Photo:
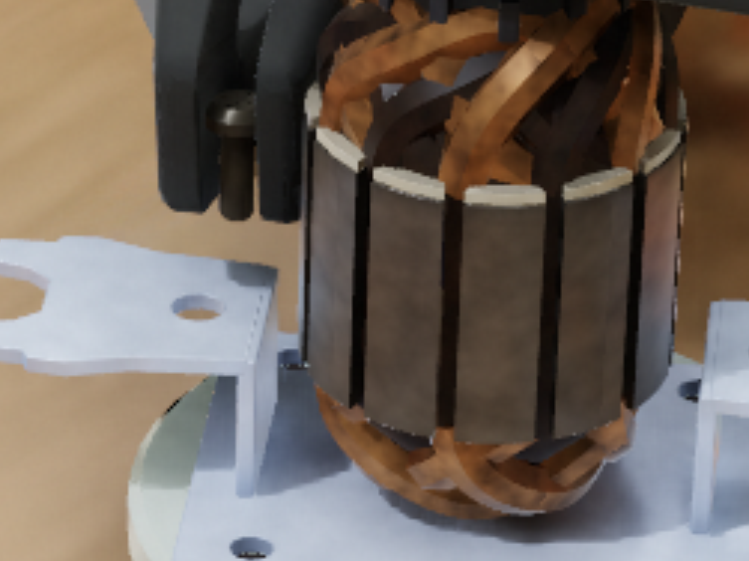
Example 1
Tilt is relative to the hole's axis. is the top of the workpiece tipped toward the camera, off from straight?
no
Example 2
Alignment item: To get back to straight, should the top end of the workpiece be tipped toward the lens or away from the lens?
The top end should be tipped 5° toward the lens.
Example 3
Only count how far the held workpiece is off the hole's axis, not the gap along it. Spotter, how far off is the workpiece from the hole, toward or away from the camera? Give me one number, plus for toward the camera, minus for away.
-1.1 mm
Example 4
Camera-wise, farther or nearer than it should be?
Farther
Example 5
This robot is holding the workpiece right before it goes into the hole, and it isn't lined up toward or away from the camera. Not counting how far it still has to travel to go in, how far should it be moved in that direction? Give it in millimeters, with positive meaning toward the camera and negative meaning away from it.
+1.1 mm
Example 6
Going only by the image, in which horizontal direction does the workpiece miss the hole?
Rightward
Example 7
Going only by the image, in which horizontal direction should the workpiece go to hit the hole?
Leftward
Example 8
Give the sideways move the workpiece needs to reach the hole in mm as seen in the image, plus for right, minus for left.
-2.9 mm
